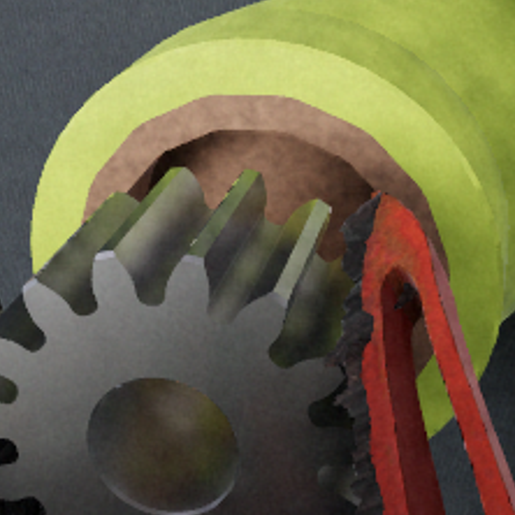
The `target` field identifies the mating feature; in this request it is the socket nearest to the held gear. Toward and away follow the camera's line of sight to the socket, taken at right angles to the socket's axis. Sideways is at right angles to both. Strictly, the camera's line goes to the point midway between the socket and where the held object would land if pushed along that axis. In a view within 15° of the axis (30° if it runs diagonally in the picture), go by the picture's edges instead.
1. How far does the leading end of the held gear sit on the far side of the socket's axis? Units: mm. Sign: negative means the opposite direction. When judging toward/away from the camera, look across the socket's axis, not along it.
-5.1
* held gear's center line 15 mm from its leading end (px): (190, 396)
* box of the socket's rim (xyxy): [109, 129, 410, 412]
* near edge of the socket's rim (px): (328, 149)
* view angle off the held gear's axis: 30 degrees
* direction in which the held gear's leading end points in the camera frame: [0.20, -0.32, 0.93]
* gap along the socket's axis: 26.1 mm
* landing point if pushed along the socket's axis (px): (272, 247)
